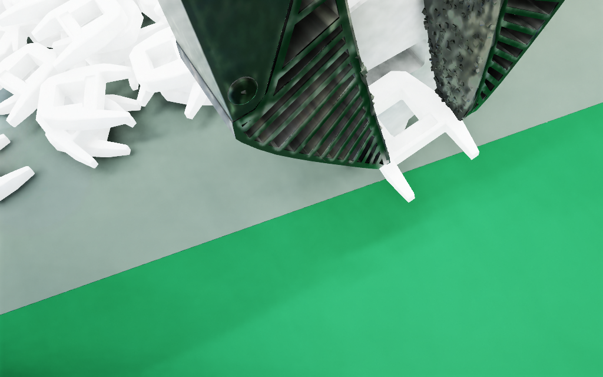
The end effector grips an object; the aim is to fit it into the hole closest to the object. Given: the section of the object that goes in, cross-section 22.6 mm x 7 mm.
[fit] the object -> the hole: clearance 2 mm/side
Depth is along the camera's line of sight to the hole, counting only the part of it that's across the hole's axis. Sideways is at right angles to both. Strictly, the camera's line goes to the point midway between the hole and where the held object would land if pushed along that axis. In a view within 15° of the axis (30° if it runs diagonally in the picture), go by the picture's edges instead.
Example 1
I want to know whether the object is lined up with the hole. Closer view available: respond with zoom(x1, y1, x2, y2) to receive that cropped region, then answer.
zoom(230, 10, 460, 240)
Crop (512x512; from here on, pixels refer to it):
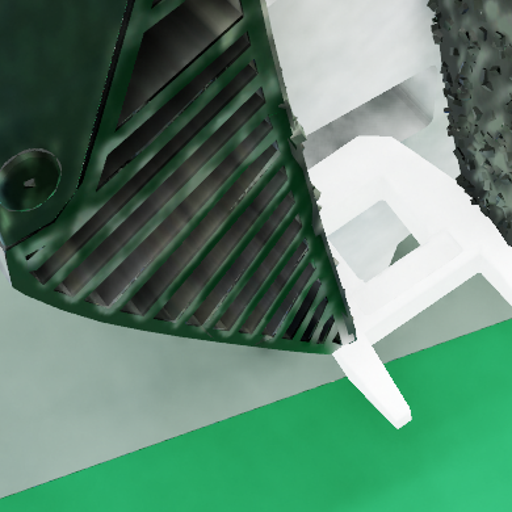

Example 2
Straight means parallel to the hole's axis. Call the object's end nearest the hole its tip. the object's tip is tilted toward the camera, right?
yes

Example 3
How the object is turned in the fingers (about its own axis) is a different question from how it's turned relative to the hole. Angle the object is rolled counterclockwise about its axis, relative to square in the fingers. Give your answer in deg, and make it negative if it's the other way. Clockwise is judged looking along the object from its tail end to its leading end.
9

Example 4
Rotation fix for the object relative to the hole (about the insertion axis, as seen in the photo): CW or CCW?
CW

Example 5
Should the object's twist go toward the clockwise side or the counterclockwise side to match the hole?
clockwise

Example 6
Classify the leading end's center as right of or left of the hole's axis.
Left

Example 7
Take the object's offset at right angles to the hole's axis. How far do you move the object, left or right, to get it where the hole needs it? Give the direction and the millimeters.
4.1 mm right
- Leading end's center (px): (320, 173)
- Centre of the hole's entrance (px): (343, 145)
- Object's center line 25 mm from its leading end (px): (448, 334)
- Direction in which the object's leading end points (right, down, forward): [-0.52, -0.78, 0.35]
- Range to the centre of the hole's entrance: 15.9 cm
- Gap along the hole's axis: 2.0 mm
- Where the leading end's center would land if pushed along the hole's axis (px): (311, 162)
